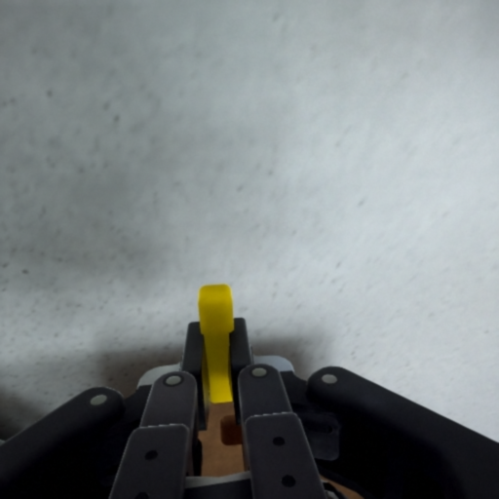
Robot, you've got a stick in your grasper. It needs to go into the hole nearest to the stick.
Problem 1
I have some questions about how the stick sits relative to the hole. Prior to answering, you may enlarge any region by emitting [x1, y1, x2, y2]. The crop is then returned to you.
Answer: [100, 280, 300, 480]
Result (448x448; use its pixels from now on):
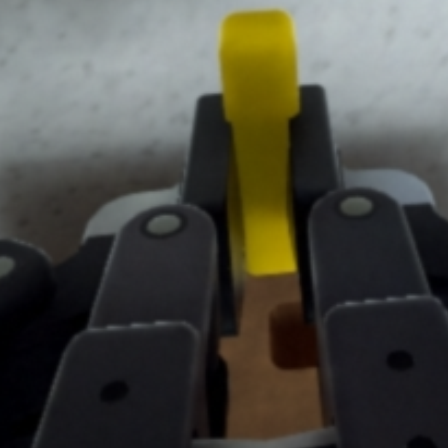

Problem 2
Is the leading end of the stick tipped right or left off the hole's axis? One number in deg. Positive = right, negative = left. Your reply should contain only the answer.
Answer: 0.8

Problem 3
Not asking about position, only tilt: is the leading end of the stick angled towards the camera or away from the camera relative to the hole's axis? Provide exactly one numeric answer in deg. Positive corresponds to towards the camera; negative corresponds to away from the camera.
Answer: 6.9

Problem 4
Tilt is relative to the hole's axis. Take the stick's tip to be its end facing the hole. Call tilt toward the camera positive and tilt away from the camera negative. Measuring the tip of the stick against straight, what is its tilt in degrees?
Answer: +6.9°
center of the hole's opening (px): [303, 333]
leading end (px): [273, 253]
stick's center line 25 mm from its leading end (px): [266, 155]
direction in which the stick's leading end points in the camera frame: [0.02, 0.88, 0.48]
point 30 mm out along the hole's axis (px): [301, 252]
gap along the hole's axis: 30.6 mm
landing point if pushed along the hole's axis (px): [279, 336]
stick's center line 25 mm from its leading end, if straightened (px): [268, 168]
